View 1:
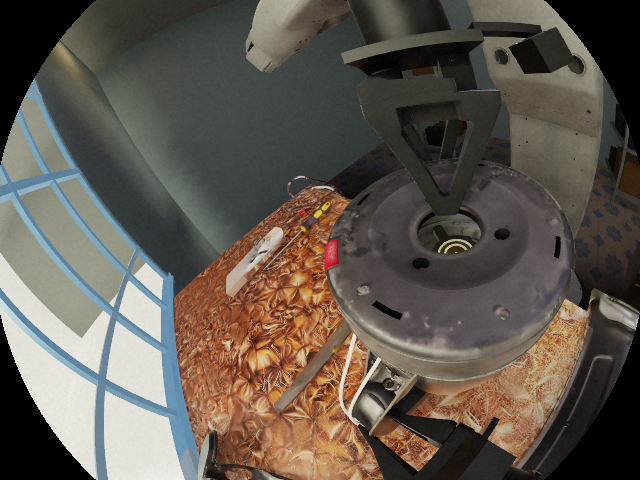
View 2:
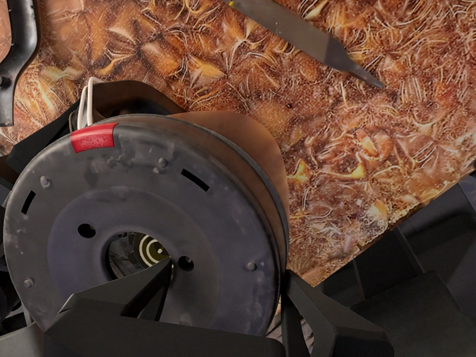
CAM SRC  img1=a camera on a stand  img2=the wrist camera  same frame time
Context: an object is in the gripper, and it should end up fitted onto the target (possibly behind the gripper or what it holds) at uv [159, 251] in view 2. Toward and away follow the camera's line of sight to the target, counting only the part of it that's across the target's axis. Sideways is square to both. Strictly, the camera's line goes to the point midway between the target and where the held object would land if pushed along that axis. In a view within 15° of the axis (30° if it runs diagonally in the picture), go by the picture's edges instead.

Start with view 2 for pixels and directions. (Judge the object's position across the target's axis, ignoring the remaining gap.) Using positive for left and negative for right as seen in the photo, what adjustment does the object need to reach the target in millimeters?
-4.1 mm

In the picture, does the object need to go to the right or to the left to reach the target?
It needs to go to the right.

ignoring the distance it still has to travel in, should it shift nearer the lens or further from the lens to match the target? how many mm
further from the lens, 2.6 mm

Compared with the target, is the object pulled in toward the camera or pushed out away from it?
Pulled in
